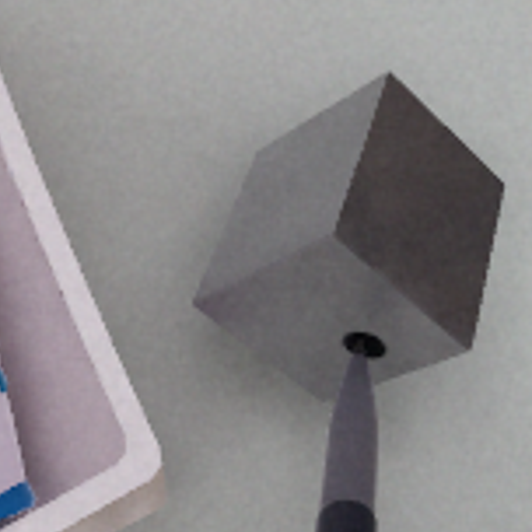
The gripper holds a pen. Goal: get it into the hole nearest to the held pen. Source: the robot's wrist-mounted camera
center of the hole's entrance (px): [364, 345]
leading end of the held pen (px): [359, 342]
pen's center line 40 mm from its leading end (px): [346, 513]
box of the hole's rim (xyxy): [343, 332, 385, 358]
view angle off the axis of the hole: 55.9 degrees
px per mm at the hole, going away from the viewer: 3.2
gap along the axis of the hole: 3.0 mm
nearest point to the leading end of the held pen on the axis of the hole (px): [360, 358]
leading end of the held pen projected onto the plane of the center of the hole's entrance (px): [363, 329]

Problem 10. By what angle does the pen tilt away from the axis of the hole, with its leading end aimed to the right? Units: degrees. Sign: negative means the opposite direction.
-7.2

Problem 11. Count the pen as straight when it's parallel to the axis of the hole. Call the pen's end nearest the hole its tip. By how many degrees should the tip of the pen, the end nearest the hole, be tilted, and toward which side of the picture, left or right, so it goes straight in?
7.2° to the right

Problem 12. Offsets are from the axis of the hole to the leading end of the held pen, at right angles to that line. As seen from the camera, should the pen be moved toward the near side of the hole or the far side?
far

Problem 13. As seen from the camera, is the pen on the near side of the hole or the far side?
near

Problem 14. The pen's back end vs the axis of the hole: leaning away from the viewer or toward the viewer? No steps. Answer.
toward

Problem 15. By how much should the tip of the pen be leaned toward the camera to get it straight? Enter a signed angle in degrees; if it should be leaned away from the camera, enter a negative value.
18.5°

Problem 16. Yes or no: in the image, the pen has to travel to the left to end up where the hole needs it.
No

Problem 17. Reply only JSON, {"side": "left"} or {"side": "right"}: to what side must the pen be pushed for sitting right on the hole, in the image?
{"side": "right"}
